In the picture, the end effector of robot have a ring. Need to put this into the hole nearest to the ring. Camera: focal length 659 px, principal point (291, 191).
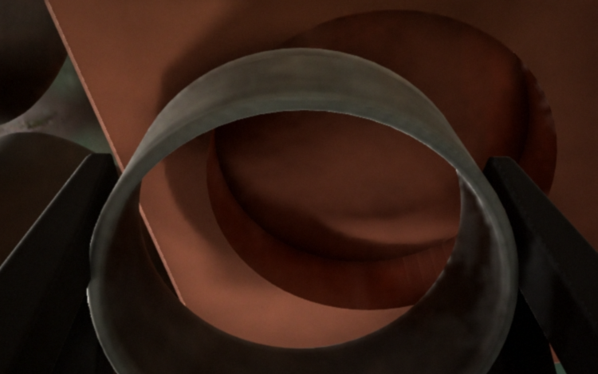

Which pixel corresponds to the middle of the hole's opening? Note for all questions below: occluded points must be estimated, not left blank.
(380, 181)

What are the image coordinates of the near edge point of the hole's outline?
(365, 11)

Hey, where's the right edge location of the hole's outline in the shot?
(556, 159)

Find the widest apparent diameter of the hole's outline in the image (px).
353 px

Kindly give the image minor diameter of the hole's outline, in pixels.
297 px

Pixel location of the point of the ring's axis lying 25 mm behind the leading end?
(302, 301)

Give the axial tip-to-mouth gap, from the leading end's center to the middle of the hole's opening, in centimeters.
0.88 cm

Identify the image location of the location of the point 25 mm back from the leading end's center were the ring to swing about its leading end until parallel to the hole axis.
(302, 321)

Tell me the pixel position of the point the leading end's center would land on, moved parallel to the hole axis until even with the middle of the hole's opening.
(299, 188)

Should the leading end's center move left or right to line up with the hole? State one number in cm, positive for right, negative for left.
1.45

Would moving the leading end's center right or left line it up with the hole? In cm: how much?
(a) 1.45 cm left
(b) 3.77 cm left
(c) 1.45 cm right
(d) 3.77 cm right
c

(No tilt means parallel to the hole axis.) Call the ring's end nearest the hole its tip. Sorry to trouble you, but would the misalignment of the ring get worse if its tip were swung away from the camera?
Yes

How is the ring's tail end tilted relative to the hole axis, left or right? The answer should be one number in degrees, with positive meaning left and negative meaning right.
-1
